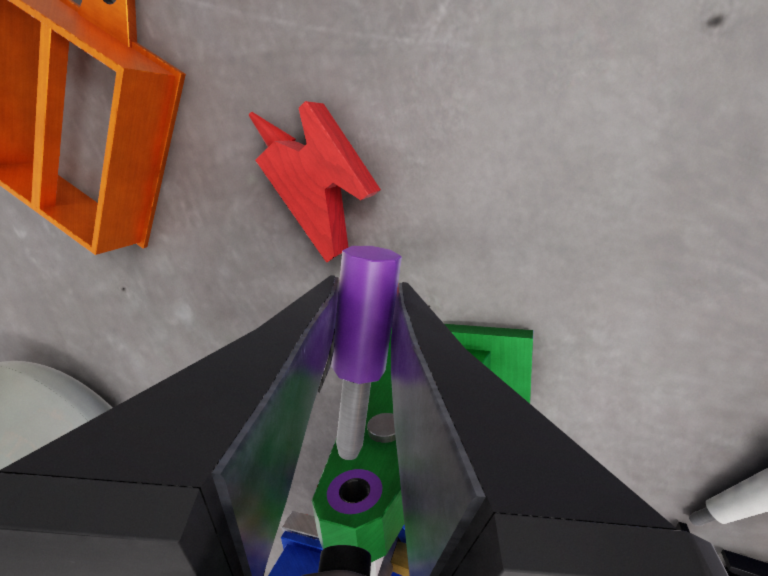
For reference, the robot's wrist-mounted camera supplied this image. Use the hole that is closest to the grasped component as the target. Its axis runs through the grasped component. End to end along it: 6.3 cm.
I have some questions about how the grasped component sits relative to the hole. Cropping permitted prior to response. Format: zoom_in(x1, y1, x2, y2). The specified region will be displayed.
zoom_in(270, 360, 450, 540)
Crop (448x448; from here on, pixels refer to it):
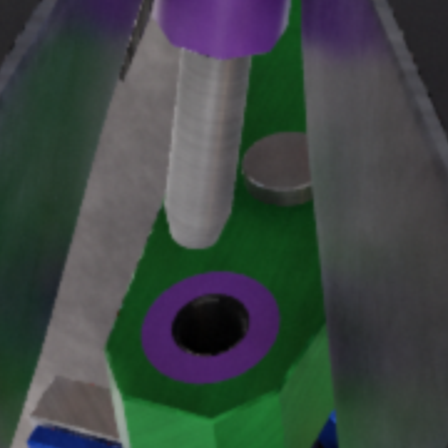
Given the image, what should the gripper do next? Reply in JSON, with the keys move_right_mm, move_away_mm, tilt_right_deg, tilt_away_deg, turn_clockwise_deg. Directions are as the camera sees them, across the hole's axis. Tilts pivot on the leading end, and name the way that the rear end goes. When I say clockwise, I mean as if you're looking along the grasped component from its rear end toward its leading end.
{"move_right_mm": 0.2, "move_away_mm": 2.8, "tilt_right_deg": -12, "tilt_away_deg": 3, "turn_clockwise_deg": 0}
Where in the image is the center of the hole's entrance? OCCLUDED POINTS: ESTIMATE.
[210, 324]
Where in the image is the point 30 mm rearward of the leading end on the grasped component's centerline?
[220, 17]
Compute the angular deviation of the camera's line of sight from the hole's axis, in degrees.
45.9°
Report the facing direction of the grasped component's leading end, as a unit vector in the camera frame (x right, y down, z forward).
[-0.13, 0.94, 0.32]
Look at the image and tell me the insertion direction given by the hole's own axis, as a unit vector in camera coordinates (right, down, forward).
[0.09, 0.94, 0.32]
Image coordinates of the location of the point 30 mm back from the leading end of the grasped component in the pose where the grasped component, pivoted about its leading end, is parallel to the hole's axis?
[162, 15]
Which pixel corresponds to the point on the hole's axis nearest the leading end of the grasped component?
[194, 217]
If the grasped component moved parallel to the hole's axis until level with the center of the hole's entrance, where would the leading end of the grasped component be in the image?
[211, 342]
